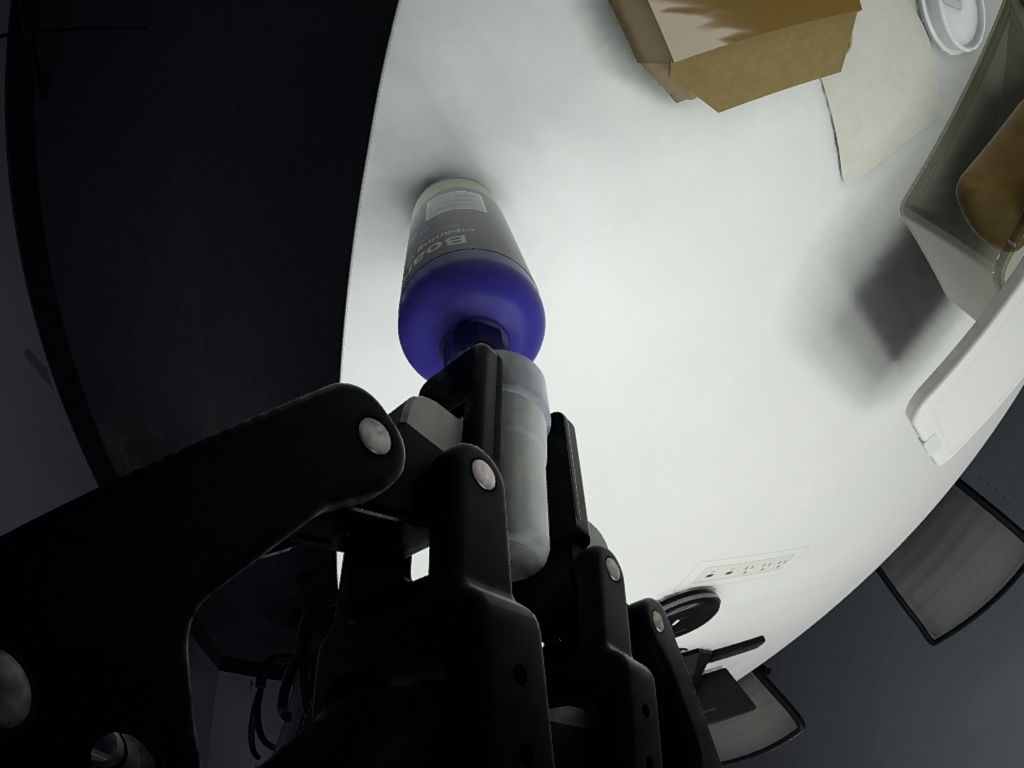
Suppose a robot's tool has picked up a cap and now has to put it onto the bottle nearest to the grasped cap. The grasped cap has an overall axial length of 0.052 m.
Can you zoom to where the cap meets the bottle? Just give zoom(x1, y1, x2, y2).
zoom(360, 260, 550, 450)
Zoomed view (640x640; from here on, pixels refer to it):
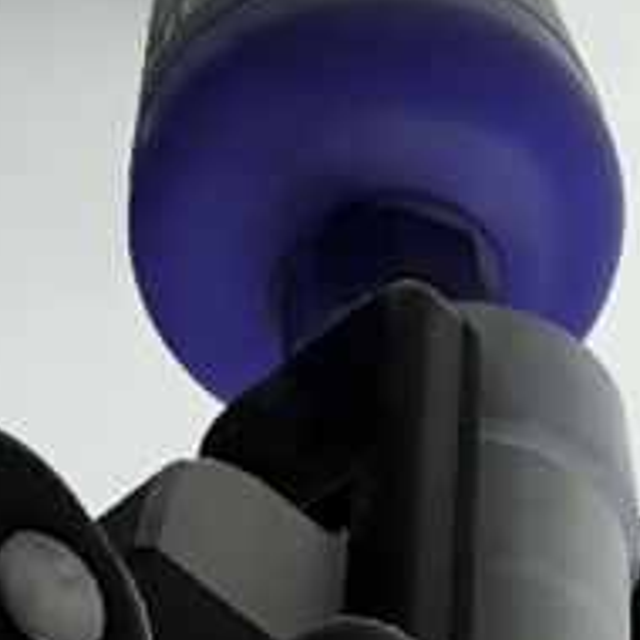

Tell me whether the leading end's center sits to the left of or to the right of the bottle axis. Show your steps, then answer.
Leading end at (464, 436), bottle at (400, 367)
Gap along the axis ≈ 15.5 mm
Pushed straight on, it lands at (442, 325)
Its miss has a component of 48.9 px right
Scale that way ≈ 11.77 px/mm
Offset = 48.9 / 11.77 = 4.2 mm
Answer: Right

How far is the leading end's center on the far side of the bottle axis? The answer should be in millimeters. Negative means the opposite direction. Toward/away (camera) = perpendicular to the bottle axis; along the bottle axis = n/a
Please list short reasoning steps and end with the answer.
Leading end at (464, 436), bottle at (400, 367)
Gap along the axis ≈ 15.5 mm
Pushed straight on, it lands at (442, 325)
Its miss has a component of 33.9 px to the near side
Scale that way ≈ 9.68 px/mm
Offset = 33.9 / 9.68 = 3.5 mm
Answer: -3.5

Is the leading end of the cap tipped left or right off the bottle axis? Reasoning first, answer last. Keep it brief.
Leading end at (464, 436)
10 mm back along its center line: (464, 521)
If it were straight, that would be at (481, 521)
The difference has a component of 17.6 px left
At about 13.98 px/mm, that's 17.6 / 13.98 = 1.3 mm
Its tail end leans asin(1.3 / 10) = 7° that way, so its leading end points right
Answer: Right
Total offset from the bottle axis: 5.4 mm
